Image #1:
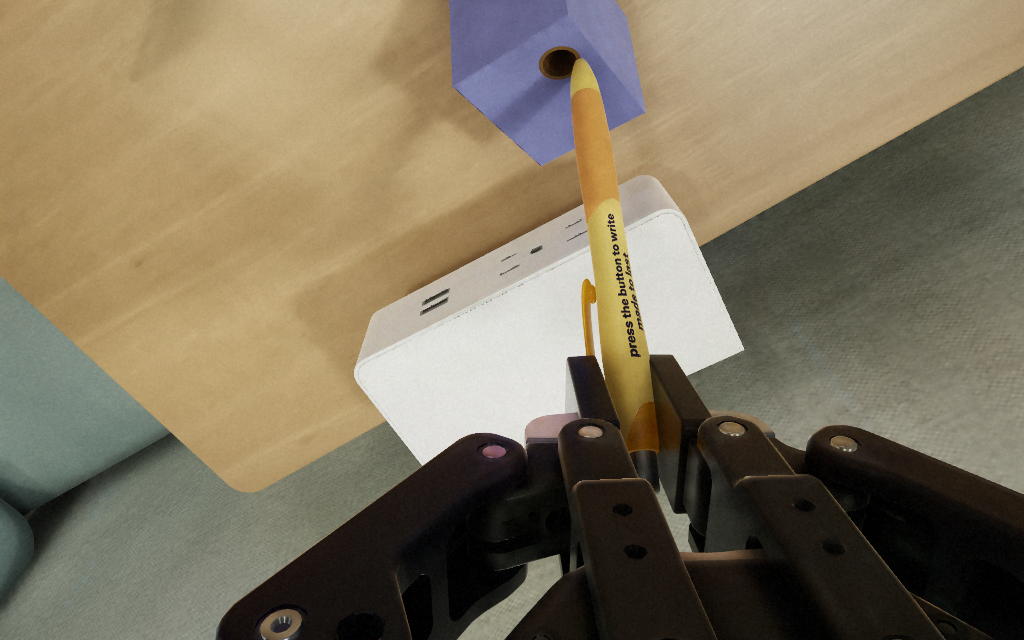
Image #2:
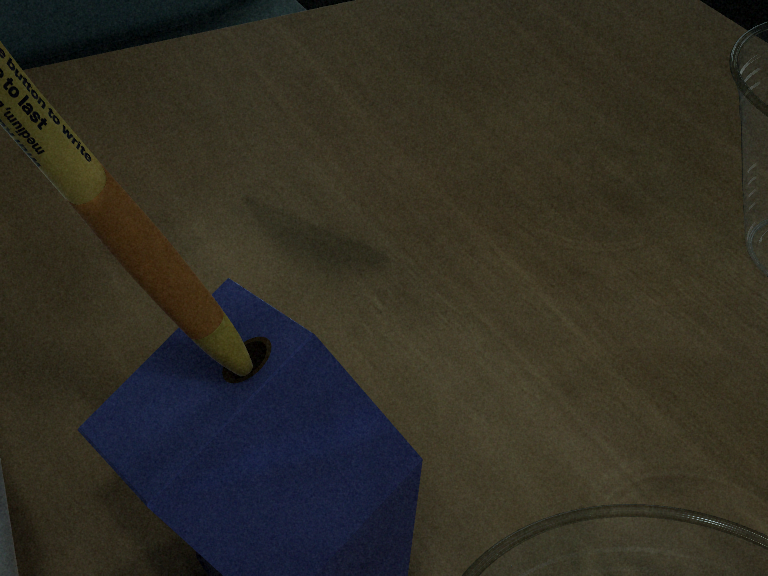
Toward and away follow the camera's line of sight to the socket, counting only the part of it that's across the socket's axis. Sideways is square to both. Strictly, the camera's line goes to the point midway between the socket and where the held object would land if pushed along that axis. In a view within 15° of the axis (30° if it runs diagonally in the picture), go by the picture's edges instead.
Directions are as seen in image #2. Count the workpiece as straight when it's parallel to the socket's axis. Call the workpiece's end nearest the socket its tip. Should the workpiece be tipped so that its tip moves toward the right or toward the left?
Its tip should move toward the right.

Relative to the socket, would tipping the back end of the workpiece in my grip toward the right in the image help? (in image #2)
No

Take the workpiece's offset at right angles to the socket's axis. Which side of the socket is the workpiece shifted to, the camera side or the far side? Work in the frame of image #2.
The camera side, 6.3 mm.

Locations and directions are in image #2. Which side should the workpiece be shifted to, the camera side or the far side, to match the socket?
The far side, 6.3 mm.

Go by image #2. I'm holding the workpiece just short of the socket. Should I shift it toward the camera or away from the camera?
I should shift it away from the camera.
